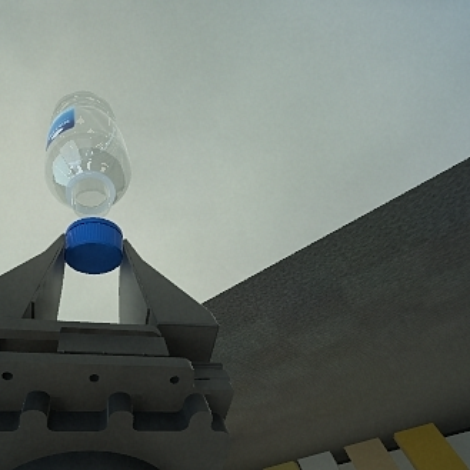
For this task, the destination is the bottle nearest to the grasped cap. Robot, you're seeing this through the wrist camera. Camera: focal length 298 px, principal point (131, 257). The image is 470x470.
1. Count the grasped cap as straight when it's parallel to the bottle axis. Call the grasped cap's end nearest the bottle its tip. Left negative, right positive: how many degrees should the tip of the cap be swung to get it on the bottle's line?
-5°
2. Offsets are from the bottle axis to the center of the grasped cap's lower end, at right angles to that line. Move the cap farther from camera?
Yes
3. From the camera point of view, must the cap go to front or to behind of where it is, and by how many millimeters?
To behind, 2.2 mm
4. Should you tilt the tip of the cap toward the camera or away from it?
away
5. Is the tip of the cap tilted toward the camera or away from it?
toward
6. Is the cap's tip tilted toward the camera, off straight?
Yes.
